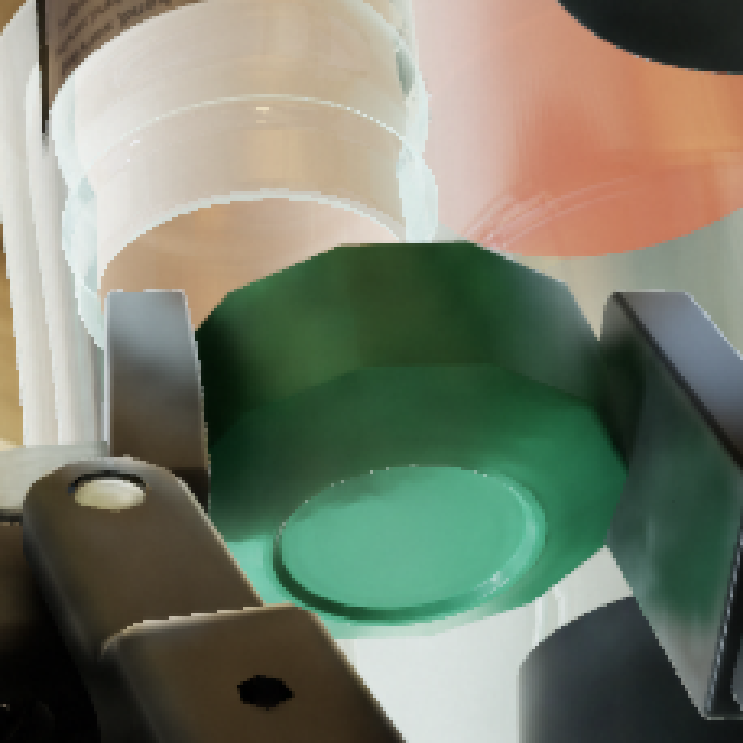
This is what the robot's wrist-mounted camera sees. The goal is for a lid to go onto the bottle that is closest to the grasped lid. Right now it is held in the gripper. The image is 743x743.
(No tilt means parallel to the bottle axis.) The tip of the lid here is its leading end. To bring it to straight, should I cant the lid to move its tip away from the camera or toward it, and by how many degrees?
Tip toward the camera, 9.0°
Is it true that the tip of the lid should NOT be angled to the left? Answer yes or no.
yes
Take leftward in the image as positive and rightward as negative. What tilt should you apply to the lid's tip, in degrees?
-1.5°
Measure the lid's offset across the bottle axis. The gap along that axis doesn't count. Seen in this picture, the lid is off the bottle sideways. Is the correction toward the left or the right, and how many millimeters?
Toward the left, 11 mm
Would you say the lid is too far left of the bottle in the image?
No
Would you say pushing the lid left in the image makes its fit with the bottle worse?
No
